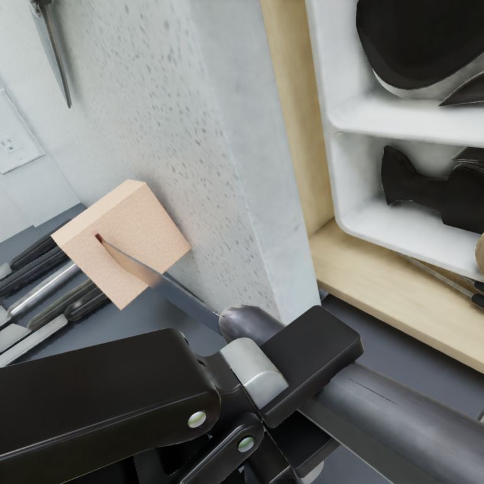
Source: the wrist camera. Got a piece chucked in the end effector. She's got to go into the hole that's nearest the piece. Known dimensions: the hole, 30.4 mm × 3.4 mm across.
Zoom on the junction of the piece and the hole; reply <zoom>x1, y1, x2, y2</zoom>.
<zoom>80, 200, 180, 300</zoom>
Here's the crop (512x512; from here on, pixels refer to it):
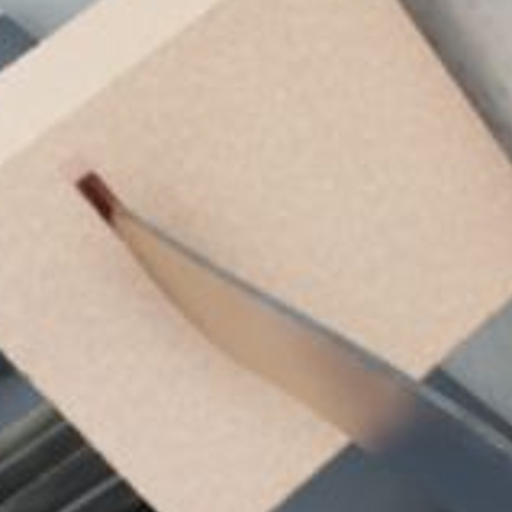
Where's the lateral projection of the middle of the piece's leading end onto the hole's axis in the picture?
(148, 252)
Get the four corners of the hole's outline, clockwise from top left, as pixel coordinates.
(72, 184), (92, 169), (218, 315), (201, 330)
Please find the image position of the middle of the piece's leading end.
(142, 261)
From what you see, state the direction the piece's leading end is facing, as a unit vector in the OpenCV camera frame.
[-0.63, -0.20, 0.75]
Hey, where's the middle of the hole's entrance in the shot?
(148, 252)
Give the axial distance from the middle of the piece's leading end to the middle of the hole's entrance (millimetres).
0.3 mm
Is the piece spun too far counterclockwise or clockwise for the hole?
Clockwise
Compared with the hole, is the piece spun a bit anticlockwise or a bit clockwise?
clockwise
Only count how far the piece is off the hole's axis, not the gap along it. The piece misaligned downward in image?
Yes
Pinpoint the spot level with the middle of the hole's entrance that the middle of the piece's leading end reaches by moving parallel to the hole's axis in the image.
(141, 260)
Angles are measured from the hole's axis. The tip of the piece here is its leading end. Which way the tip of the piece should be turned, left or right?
It should be turned to the right.
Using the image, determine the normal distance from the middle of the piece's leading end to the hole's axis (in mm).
1.6 mm
